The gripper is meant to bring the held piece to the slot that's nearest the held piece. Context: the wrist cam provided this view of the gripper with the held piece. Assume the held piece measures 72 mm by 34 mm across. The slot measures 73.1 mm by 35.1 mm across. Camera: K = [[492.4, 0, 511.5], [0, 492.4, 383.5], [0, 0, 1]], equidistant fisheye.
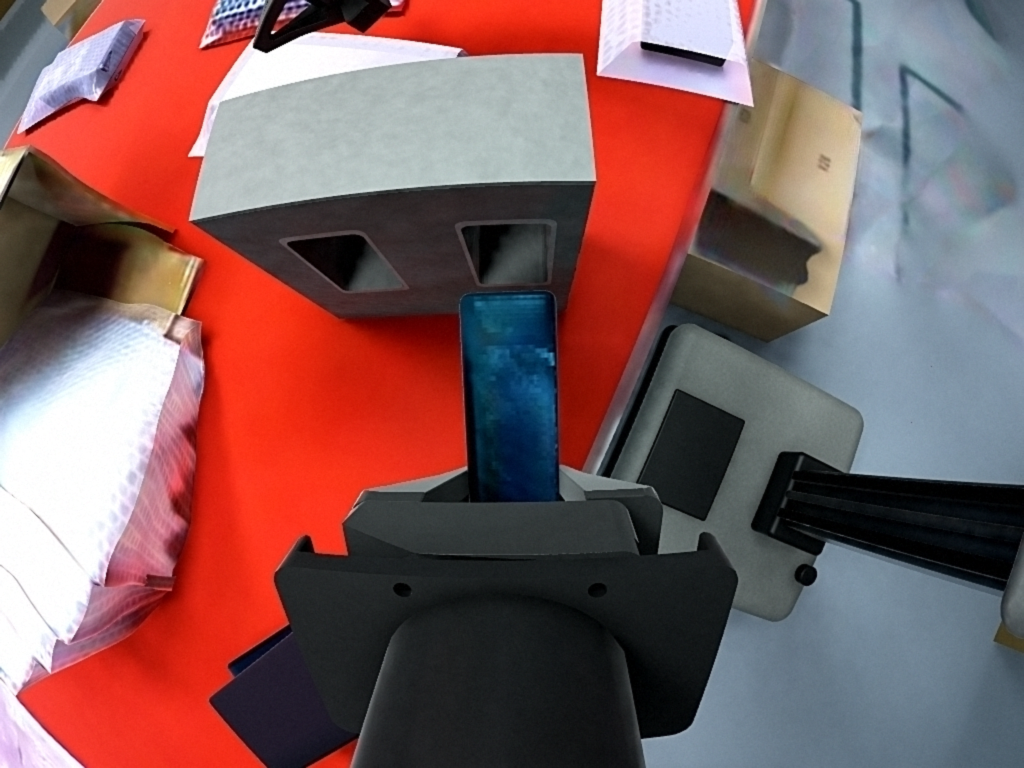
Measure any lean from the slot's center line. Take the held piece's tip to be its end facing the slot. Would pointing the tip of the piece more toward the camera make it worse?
Yes
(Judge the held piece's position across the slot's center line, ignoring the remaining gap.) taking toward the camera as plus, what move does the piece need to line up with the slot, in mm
-12.6 mm
